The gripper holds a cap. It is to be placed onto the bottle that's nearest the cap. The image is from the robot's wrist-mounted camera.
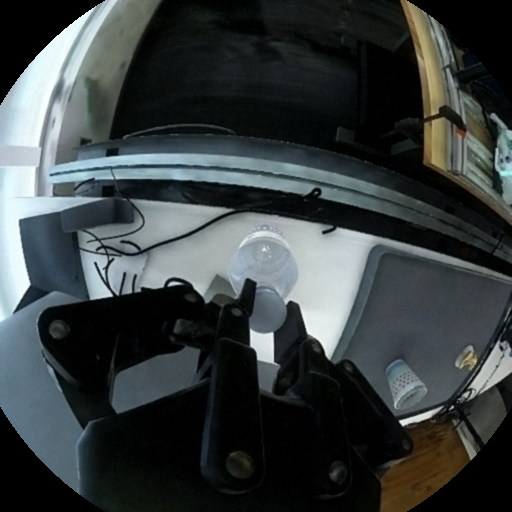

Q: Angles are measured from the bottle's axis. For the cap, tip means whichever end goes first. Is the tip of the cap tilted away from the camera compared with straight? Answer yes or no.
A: yes
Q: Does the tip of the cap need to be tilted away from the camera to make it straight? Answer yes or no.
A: no
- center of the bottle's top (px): (262, 288)
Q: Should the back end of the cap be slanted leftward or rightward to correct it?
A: It should be slanted leftward.
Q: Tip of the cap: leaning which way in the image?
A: Left
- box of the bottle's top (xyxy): [247, 275, 277, 302]
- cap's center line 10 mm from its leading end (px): (264, 310)
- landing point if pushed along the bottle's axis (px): (263, 287)
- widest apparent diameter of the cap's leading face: 42 px
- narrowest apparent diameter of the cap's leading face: 40 px
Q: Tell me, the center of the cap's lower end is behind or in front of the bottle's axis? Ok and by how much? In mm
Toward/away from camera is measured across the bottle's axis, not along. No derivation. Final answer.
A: in front, 1.6 mm
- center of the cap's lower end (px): (261, 306)
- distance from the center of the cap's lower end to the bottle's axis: 1.6 mm
